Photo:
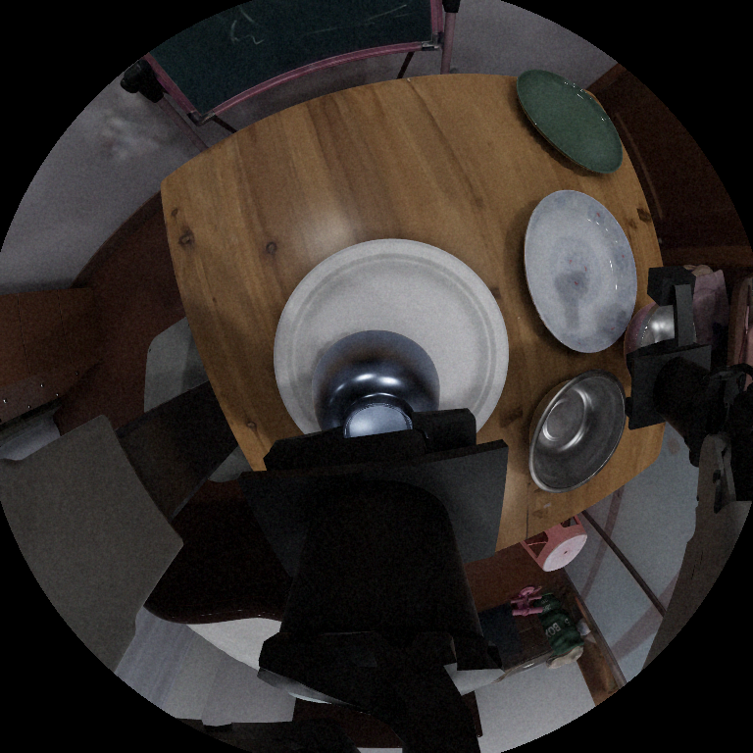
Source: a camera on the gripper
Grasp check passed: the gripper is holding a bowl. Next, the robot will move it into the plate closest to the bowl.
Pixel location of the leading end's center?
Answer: (375, 391)
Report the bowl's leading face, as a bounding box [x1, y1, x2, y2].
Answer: [312, 329, 438, 440]
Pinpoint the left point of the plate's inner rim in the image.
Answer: (286, 364)
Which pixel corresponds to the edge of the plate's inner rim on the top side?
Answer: (395, 252)
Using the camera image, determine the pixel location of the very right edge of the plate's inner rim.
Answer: (497, 365)
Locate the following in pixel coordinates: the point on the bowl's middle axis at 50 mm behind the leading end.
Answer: (377, 424)
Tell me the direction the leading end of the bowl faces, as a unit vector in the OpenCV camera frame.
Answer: [-0.03, -0.44, 0.90]
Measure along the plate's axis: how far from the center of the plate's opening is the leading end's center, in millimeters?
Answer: Unclear from nearly end-on: roughly 13 to 39 mm. A look from the side would help.
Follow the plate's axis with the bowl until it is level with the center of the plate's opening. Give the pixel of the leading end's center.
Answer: (376, 385)
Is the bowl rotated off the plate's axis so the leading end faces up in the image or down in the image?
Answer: Up
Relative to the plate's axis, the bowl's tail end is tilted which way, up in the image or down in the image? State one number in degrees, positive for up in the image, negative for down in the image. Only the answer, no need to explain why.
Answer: -12
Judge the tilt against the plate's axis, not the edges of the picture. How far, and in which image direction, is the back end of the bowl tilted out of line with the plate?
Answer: 2° to the right
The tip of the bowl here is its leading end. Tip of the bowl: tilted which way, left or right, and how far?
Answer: 2° to the left
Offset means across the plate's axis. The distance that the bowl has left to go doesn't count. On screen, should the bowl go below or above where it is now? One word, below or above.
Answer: above
